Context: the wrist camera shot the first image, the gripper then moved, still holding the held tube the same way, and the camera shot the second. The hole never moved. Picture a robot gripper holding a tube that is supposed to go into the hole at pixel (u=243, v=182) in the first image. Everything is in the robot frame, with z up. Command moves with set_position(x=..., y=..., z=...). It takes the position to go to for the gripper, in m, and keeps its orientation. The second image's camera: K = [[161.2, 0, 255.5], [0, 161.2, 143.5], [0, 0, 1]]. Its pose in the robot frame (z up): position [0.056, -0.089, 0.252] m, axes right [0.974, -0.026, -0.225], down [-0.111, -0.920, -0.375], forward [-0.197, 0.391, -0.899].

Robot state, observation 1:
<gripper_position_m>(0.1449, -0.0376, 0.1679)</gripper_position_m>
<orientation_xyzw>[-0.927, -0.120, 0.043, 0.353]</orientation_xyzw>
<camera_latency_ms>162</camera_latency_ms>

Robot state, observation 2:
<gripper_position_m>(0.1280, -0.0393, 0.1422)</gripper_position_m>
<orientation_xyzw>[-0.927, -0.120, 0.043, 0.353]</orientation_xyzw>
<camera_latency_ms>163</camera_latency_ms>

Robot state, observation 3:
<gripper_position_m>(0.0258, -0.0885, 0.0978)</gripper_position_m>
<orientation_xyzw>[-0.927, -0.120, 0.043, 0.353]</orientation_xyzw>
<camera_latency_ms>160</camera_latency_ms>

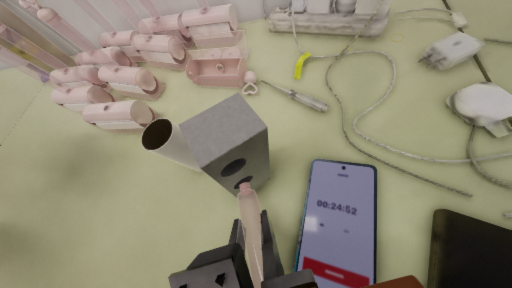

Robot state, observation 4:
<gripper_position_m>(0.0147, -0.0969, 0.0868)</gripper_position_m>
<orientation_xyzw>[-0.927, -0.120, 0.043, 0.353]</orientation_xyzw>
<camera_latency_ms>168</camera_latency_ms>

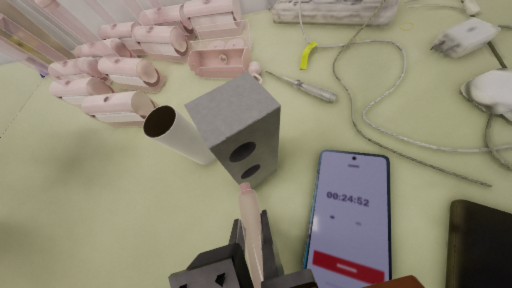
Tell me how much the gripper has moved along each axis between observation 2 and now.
(-0.1133, -0.0576, -0.0554)
